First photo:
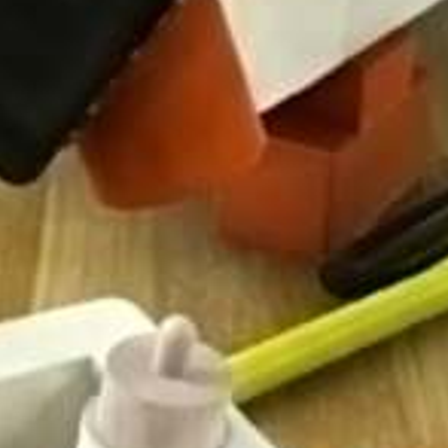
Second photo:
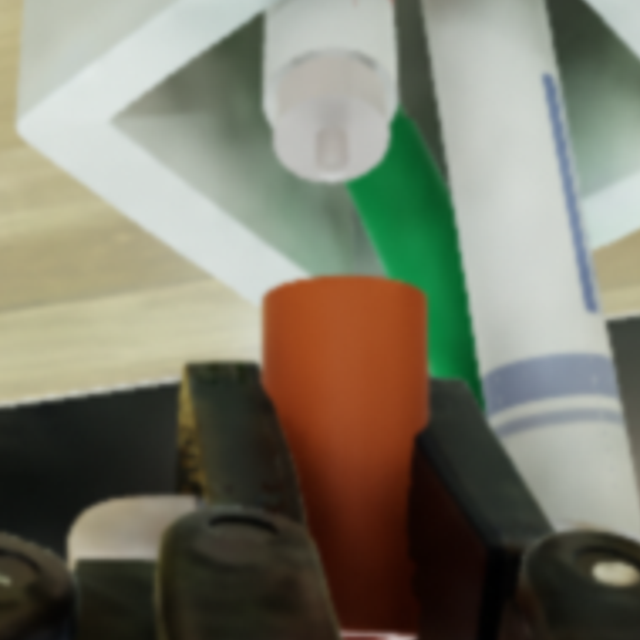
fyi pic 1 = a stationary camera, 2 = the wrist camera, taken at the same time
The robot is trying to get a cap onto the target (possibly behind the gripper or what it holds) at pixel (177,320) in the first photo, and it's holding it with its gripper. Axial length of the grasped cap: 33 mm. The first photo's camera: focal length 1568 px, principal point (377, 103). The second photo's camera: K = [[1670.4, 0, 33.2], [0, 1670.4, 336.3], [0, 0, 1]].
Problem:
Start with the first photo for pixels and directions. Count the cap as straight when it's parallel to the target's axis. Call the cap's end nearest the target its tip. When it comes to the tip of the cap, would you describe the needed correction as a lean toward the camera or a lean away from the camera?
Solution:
Away
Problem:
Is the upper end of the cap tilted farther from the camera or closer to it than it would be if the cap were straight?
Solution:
farther
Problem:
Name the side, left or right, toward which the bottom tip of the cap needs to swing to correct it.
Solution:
left
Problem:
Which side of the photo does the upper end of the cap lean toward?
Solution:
The left.
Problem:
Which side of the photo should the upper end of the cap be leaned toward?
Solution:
The right.
